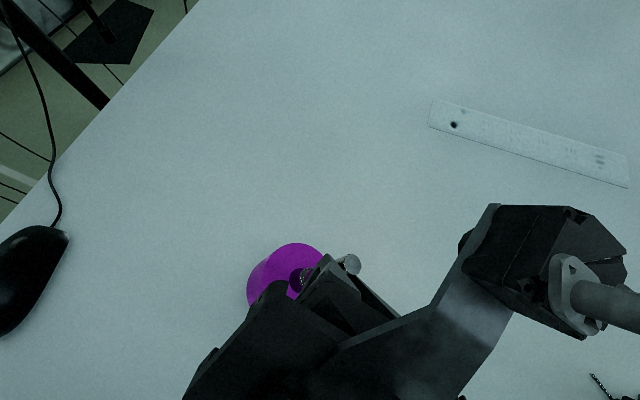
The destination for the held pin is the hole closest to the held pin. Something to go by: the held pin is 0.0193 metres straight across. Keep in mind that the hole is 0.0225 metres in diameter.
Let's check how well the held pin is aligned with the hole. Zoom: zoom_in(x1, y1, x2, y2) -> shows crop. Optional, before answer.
zoom_in(270, 240, 370, 340)
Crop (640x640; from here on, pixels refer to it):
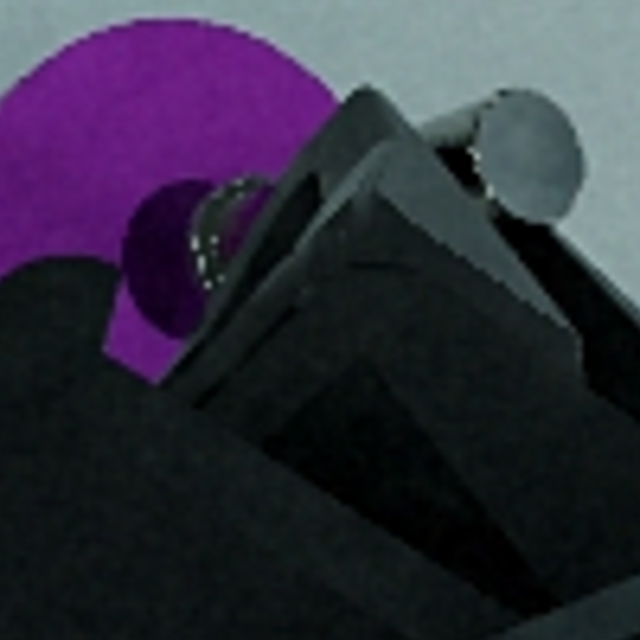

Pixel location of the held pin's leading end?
[251, 251]

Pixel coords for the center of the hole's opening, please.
[195, 259]

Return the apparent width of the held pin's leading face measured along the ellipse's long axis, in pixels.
151

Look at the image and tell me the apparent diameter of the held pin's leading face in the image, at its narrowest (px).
129

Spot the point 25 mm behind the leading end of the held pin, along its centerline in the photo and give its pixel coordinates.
[342, 220]

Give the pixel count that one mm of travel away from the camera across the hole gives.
6.4

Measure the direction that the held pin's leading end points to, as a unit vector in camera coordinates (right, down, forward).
[-0.47, 0.40, 0.79]

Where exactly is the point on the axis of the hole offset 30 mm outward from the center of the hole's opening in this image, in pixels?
[291, 222]

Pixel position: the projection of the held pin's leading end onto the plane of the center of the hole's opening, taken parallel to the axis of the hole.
[188, 275]

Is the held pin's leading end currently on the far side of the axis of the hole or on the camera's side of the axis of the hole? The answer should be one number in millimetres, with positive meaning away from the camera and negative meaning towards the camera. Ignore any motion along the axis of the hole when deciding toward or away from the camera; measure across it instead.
-1.7

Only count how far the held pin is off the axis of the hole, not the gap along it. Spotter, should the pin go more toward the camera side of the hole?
No
